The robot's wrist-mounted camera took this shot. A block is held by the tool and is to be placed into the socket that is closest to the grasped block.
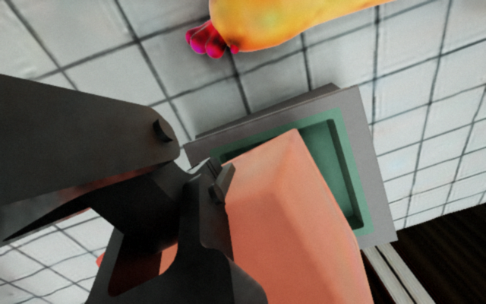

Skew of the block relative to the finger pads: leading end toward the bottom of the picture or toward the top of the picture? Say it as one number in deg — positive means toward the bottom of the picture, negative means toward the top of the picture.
0

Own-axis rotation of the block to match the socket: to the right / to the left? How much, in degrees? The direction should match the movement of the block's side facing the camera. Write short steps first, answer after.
Across its leading end, its midline runs from x=239, y=154 to x=298, y=254
Matched to the socket, that would run from x=250, y=151 to x=287, y=256
So it's rolled about 11° to the left
Answer: right, 11°

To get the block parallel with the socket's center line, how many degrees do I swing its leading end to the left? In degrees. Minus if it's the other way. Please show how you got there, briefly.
Leading end at x=269, y=206
30 mm back along its center line: x=258, y=240
If it were straight, that would be at x=272, y=235
The difference has a component of 15.1 px to the left
At about 2.22 px/mm, that's 15.1 / 2.22 = 6.8 mm
Its rear end leans asin(6.8 / 30) = 13° that way, so its leading end points to the right
Answer: 13

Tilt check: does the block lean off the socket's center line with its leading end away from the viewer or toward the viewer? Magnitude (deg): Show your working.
Leading end at x=269, y=206
30 mm back along its center line: x=258, y=240
If it were straight, that would be at x=272, y=235
The difference has a component of 4.6 px away from the viewer
At about 2.06 px/mm, that's 4.6 / 2.06 = 2.2 mm
Its rear end leans asin(2.2 / 30) = 4° that way, so its leading end points toward the viewer
Answer: toward, 4°

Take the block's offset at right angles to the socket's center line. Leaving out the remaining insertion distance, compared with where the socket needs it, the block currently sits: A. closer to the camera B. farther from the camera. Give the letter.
B

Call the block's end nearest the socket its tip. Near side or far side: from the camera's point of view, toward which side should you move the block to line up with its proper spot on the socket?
Near side
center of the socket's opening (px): x=291, y=191
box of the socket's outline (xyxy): [218, 117, 364, 255]
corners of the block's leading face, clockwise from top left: x=194, y=178, x=296, y=126, x=357, y=239, x=249, y=267
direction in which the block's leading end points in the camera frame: [0.28, -0.30, 0.91]
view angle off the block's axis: 32°
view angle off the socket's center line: 22°
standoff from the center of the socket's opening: 9.9 mm
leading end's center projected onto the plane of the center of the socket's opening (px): x=269, y=199
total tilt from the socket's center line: 14°
